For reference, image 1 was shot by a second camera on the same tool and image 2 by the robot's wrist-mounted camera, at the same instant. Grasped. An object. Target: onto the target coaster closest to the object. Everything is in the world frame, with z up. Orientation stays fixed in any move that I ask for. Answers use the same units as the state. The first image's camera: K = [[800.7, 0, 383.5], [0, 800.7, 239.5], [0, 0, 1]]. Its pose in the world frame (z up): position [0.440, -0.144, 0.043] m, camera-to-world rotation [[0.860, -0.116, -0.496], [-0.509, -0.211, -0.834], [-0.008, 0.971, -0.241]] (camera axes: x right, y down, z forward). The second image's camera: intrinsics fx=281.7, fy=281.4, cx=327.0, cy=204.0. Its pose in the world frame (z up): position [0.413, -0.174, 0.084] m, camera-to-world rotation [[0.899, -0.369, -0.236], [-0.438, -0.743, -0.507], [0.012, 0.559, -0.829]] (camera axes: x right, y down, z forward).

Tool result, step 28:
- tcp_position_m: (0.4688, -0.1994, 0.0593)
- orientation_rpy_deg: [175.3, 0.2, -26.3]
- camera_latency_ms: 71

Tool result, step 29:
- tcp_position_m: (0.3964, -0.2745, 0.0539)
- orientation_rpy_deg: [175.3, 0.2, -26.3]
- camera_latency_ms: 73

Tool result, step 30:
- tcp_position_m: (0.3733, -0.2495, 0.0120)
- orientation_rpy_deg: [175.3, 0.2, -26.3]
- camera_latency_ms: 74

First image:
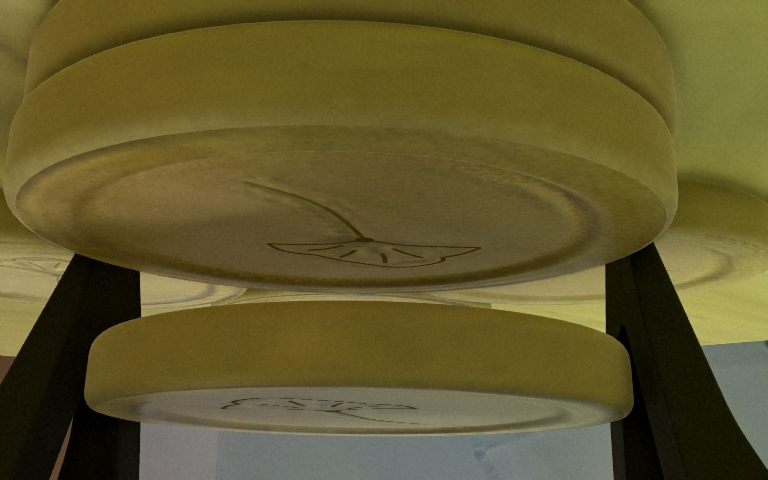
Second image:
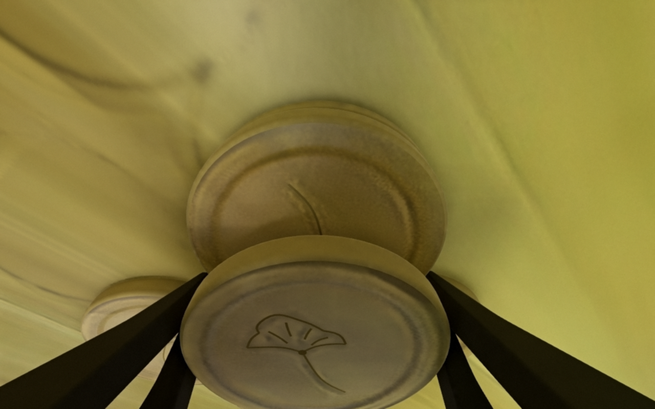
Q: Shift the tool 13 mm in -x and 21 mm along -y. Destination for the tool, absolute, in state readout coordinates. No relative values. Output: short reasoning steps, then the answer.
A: Now at (0.3733, -0.2495, 0.0120)
Move by (-0.0130, -0.0210, 0.0000)
x: 0.3733 - 0.0130 = 0.3603
y: -0.2495 - 0.0210 = -0.2705
z: 0.0120 + 0.0000 = 0.0120
Answer: (0.3603, -0.2705, 0.0120)
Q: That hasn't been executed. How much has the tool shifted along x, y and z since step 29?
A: (-0.0231, 0.0250, -0.0419)
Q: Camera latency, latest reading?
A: 74 ms
